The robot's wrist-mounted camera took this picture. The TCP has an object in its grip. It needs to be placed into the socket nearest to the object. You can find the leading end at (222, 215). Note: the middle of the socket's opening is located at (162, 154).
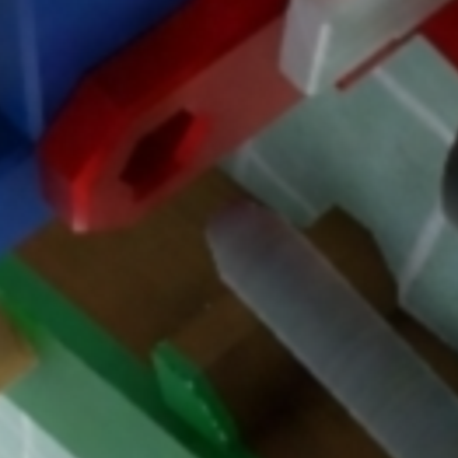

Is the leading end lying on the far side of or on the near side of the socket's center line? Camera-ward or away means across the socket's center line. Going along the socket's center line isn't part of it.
far side
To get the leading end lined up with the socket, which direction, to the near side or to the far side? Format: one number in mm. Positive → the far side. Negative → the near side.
-6.1
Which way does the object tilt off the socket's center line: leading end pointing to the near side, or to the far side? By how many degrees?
1.4° to the far side
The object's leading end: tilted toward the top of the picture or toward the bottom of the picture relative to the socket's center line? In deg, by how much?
1.4° up
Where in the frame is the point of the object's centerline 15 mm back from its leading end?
(334, 331)
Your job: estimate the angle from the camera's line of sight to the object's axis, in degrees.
70.9
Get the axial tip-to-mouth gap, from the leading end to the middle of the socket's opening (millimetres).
5.5
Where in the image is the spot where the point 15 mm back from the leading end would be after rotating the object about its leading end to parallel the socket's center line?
(337, 329)
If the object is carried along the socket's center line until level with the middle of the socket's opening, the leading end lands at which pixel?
(180, 172)
